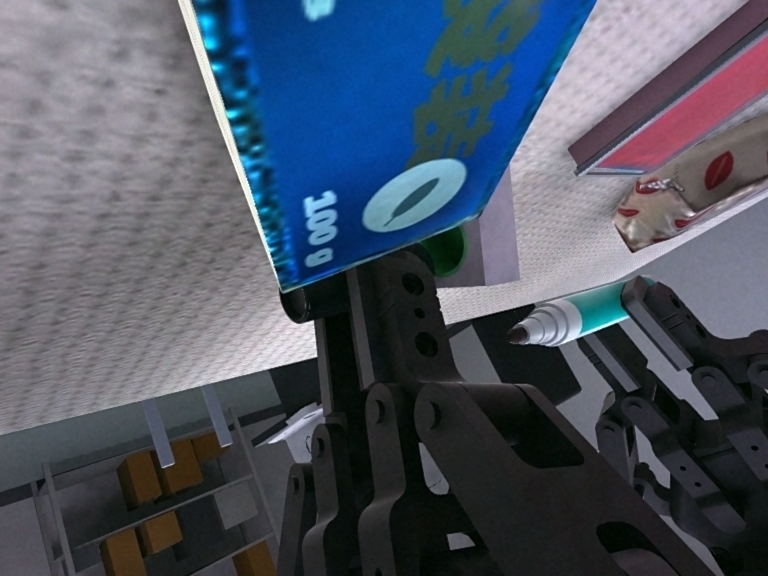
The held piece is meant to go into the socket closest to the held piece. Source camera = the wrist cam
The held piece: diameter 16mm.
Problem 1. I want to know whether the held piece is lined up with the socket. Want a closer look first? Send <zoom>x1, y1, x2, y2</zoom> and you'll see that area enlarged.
<zoom>250, 150, 500, 400</zoom>
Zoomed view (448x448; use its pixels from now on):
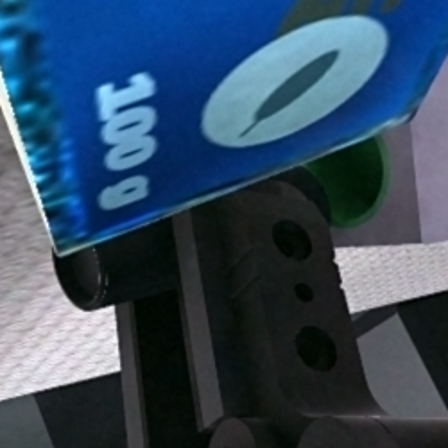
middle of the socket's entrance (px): x=341, y=169
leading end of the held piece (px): x=298, y=209
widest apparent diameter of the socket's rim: 103 px
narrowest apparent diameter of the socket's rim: 81 px
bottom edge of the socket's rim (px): x=346, y=220
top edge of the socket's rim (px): x=336, y=118
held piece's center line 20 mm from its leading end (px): x=207, y=231
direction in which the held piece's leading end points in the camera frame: [0.75, -0.20, 0.63]
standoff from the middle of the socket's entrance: 3.7 mm
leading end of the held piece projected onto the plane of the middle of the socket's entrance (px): x=312, y=207
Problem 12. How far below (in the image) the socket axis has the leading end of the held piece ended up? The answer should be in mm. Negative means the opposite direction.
+5.9
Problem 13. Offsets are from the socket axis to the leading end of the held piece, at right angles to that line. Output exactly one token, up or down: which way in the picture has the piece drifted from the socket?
down
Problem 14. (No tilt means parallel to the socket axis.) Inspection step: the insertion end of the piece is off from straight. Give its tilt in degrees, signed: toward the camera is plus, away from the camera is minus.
5°
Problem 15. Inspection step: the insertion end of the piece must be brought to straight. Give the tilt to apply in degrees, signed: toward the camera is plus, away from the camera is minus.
-5°
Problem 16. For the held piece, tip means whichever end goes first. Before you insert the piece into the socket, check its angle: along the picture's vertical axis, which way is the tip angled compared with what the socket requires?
Up
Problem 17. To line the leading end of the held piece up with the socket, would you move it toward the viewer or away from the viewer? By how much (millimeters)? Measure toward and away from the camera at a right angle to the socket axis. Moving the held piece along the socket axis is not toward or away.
7.2 mm toward
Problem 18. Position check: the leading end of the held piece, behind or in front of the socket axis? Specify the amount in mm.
7.2 mm behind
